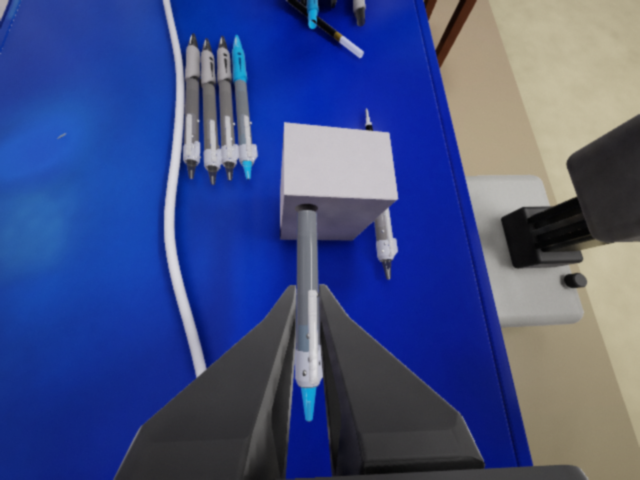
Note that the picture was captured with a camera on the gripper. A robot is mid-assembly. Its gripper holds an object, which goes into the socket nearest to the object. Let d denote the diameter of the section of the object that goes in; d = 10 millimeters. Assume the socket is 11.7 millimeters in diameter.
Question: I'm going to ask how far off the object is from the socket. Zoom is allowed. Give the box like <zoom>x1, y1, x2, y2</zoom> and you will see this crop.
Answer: <zoom>240, 170, 340, 270</zoom>
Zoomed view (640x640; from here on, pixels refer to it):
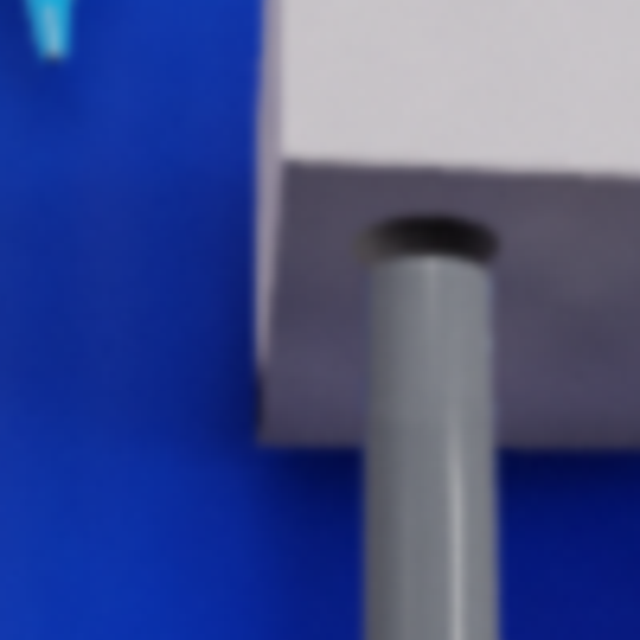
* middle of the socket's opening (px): (425, 247)
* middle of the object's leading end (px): (427, 278)
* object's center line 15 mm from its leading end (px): (429, 463)
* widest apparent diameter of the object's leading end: 126 px
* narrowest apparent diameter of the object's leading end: 45 px
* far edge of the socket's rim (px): (426, 276)
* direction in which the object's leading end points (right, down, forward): [-0.03, -0.97, 0.26]
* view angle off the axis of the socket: 67 deg
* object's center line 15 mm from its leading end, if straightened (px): (431, 462)
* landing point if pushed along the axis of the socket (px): (427, 260)
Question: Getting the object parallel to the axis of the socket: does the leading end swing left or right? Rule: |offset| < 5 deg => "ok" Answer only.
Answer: ok
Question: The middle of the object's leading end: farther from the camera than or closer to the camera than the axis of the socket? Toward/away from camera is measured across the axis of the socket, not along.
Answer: farther
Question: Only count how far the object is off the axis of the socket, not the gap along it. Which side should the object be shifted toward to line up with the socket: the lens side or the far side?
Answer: the lens side
